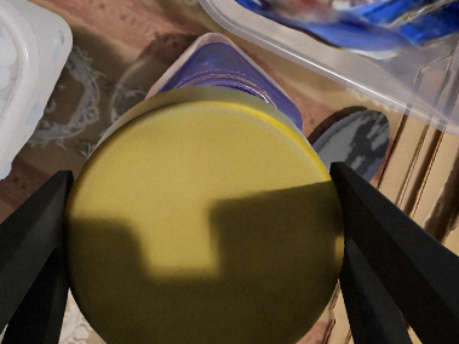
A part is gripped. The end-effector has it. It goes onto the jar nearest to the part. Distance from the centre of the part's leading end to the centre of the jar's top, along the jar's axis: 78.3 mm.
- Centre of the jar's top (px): [220, 144]
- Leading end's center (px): [203, 207]
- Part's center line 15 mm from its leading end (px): [203, 242]
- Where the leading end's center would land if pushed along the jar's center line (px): [202, 119]
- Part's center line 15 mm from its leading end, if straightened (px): [204, 240]
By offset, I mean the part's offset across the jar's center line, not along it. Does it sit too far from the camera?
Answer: No.
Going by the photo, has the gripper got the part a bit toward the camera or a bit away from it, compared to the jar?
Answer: A bit toward the camera, 11 mm.
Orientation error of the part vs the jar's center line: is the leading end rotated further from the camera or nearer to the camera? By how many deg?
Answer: Nearer, 1 degree
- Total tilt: 1 degree
